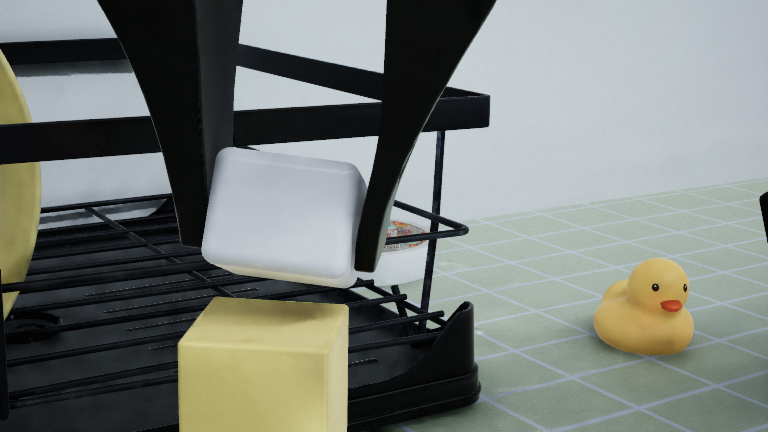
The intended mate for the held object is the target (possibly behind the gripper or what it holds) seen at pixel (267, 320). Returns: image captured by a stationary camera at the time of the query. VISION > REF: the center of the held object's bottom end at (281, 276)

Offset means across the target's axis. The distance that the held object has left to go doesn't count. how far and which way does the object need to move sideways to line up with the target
3 mm left
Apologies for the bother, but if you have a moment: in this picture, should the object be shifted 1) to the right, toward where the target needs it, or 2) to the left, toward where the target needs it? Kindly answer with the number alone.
2
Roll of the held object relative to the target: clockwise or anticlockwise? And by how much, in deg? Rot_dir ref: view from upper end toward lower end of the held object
Anticlockwise, 1°
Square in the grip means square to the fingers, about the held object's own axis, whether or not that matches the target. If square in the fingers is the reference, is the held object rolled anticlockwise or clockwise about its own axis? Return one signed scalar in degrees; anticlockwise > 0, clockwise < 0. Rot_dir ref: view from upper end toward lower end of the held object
0
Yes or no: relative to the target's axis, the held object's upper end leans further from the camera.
Yes
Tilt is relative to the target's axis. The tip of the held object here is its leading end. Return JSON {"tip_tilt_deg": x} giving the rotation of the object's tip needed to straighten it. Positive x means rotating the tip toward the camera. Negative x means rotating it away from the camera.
{"tip_tilt_deg": -20}
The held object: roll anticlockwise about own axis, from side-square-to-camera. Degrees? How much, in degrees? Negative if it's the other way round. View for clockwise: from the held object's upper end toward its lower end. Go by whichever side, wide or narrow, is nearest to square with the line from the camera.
-9
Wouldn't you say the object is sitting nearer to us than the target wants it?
No
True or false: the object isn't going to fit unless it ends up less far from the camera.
True
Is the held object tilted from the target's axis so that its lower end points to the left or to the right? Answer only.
Left
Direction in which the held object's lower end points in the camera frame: [-0.13, 0.98, -0.12]
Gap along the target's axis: 9 mm
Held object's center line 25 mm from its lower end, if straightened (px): (281, 173)
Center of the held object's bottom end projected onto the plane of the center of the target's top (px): (281, 313)
